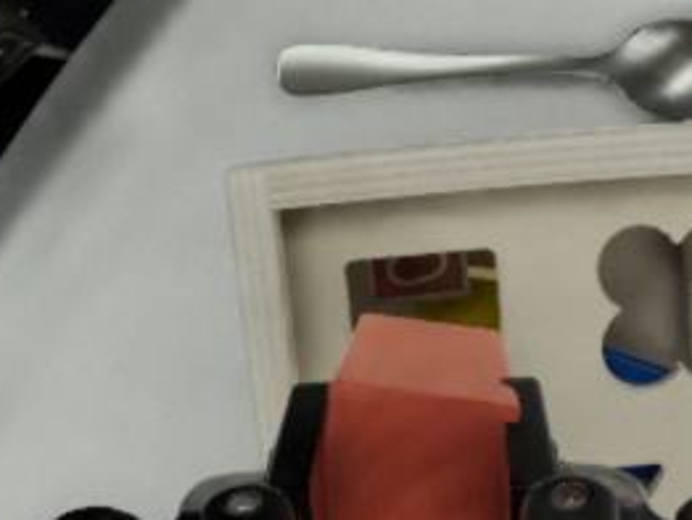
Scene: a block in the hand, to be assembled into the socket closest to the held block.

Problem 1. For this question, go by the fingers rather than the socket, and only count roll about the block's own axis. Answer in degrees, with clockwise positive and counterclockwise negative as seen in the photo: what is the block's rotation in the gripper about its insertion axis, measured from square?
+10°
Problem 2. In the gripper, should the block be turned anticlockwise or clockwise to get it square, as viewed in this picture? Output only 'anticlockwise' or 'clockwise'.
anticlockwise
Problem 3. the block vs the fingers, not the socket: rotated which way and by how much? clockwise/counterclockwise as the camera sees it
clockwise, 10°
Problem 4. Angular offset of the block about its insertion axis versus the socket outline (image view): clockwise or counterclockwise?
clockwise
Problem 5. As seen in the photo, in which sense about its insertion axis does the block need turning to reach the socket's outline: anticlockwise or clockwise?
anticlockwise
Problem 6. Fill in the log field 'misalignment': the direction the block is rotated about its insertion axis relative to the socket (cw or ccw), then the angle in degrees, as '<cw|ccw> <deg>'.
cw 12
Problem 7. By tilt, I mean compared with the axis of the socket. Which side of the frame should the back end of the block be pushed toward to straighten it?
Right
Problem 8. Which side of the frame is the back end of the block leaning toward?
Left
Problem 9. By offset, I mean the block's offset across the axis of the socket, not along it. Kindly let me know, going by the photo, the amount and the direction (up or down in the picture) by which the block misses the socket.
Down, 8 mm
